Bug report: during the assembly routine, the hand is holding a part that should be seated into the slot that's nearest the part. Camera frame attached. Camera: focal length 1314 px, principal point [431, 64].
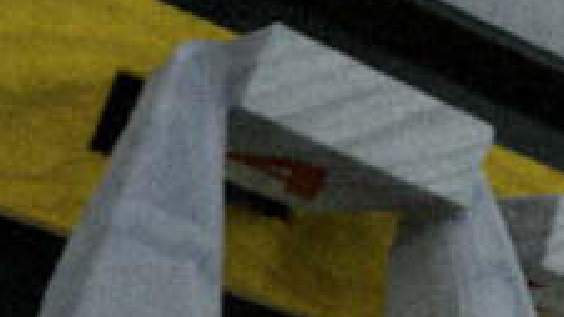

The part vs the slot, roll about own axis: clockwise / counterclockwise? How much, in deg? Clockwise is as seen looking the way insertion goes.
2° clockwise
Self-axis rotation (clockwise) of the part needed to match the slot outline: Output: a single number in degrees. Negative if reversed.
-2
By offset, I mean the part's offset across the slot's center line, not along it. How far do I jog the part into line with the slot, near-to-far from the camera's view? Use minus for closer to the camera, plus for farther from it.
-3 mm
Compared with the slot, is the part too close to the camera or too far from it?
Too far
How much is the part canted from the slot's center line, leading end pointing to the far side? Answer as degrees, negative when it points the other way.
0
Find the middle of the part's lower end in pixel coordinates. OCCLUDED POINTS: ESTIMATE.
[230, 142]
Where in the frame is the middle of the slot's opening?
[206, 147]
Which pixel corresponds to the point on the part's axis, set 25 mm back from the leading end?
[286, 133]
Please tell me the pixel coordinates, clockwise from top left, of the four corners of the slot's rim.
[118, 66], [315, 145], [289, 225], [87, 149]
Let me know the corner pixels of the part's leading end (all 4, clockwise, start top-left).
[150, 66], [332, 148], [308, 214], [121, 136]
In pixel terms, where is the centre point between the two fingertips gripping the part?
[317, 126]
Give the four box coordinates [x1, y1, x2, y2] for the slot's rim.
[87, 66, 315, 225]
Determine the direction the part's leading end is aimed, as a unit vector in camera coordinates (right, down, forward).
[-0.46, 0.11, 0.88]
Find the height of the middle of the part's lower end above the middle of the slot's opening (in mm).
4
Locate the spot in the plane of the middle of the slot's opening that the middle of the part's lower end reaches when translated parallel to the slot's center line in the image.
[222, 144]
